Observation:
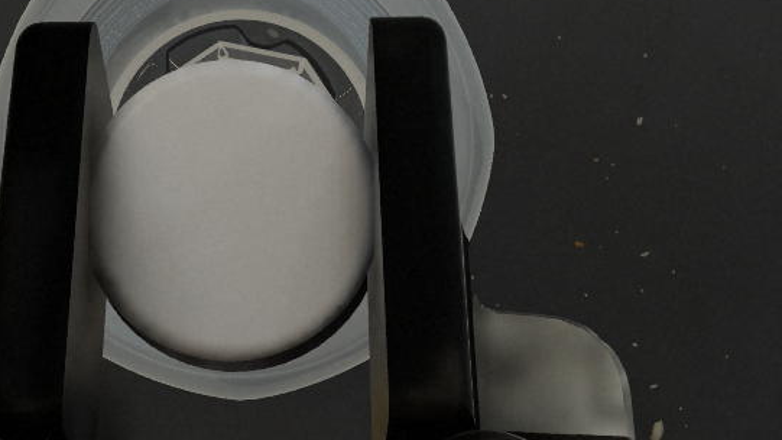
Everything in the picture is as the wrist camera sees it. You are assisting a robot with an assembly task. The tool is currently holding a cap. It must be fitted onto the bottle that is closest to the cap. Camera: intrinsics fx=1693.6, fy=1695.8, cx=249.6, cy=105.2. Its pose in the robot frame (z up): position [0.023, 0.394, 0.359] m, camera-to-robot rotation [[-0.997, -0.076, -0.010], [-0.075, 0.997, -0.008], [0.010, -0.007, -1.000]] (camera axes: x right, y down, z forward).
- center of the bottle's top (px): [242, 153]
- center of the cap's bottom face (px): [235, 222]
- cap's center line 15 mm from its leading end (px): [230, 208]
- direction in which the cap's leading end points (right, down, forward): [0.02, 0.15, 0.99]

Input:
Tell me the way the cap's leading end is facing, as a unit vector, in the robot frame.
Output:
[-0.04, 0.14, -0.99]

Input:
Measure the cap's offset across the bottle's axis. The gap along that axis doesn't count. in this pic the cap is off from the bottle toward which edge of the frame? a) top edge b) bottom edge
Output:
b

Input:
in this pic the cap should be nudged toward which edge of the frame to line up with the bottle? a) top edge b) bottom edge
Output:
a

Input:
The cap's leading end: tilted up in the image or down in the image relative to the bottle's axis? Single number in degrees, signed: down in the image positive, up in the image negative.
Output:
8

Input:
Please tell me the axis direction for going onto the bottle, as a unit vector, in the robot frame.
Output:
[0.00, 0.00, -1.00]

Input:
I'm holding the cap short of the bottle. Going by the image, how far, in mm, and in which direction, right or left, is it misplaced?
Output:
0.6 mm, left

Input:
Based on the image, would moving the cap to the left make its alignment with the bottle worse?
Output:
Yes

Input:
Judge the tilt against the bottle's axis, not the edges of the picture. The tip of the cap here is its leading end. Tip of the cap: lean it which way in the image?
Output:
Left

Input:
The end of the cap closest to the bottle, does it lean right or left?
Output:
It leans right.
